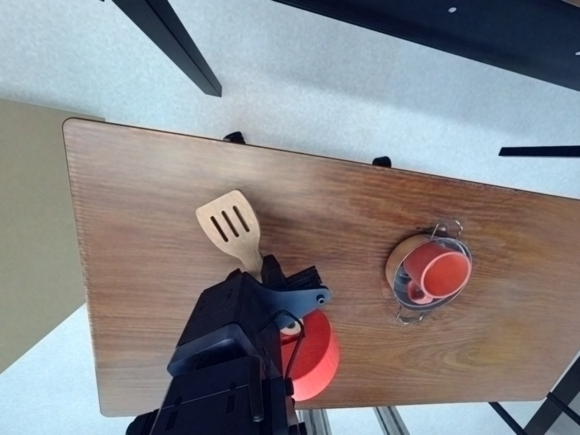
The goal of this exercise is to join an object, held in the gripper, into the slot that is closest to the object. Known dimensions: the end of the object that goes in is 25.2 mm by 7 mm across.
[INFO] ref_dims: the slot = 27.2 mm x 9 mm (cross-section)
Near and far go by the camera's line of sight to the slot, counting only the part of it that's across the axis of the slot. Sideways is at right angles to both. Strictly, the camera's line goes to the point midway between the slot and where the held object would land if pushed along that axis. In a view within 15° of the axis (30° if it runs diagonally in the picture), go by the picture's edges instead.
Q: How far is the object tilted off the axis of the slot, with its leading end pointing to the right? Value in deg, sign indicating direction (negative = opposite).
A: 1

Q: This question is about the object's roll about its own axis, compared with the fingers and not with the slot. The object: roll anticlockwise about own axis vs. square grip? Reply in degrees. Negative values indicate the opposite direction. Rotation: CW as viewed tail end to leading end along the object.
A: -3

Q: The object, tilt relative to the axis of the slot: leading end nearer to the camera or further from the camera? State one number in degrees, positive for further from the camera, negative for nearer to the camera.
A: -1

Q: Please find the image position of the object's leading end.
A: (295, 330)

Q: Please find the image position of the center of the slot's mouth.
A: (292, 337)

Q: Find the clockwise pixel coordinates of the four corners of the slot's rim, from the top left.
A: (280, 338), (304, 329), (305, 336), (280, 346)

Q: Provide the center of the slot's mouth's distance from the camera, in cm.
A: 24.1 cm

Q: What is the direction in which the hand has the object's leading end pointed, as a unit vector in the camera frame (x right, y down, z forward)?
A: [0.41, 0.85, 0.32]

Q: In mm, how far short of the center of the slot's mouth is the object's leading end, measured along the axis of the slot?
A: 4.7 mm

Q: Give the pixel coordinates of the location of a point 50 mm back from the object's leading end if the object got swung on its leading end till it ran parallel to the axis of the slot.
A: (275, 294)

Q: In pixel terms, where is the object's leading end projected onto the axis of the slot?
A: (290, 334)

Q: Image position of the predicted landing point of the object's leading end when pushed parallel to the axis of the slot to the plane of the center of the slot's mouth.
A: (297, 334)
